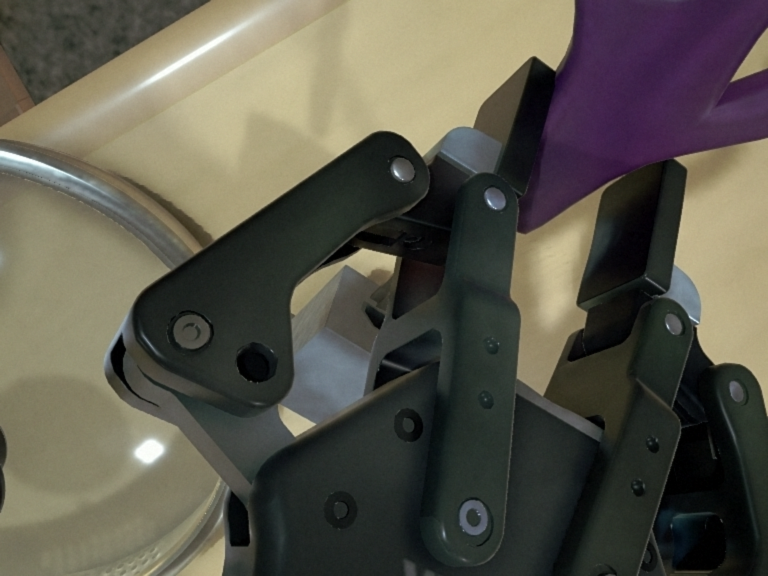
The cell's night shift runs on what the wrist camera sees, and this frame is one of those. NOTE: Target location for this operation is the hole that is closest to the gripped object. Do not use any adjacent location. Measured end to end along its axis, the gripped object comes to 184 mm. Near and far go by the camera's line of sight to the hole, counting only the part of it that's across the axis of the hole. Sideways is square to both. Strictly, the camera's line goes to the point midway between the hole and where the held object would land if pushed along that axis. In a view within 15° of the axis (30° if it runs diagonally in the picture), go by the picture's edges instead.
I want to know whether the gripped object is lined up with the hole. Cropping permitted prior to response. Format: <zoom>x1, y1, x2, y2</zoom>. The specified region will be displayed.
<zoom>330, 250, 440, 360</zoom>
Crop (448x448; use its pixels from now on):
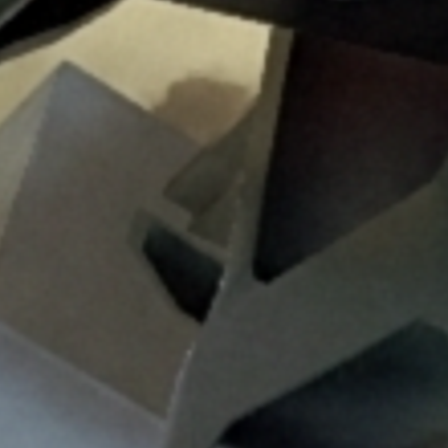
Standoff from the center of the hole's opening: 2.3 mm
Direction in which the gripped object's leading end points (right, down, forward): [-0.47, 0.43, 0.77]
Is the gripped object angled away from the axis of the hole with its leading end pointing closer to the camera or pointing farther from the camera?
Farther
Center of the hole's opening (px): (214, 295)
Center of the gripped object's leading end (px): (204, 227)
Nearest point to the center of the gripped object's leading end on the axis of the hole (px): (230, 281)
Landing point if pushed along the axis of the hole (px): (189, 240)
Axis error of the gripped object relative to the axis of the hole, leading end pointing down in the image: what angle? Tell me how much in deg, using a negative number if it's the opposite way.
-0.2
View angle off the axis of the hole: 47.4°
